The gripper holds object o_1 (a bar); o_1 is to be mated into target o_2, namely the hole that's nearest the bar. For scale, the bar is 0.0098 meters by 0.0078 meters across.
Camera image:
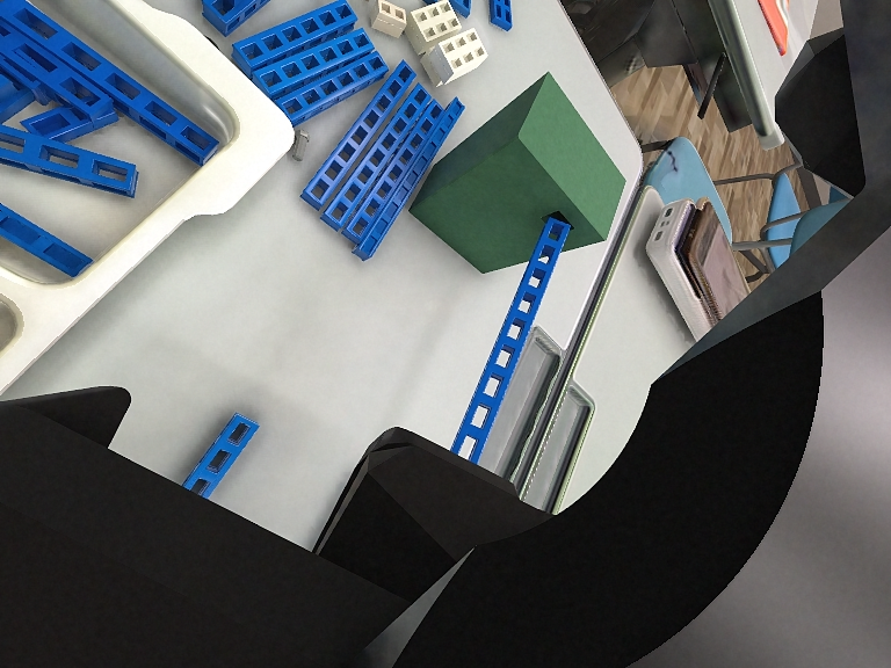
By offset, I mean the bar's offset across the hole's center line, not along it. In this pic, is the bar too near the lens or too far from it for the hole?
Too near
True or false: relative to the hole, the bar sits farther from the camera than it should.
False
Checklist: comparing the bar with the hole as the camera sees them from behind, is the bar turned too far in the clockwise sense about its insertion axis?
No
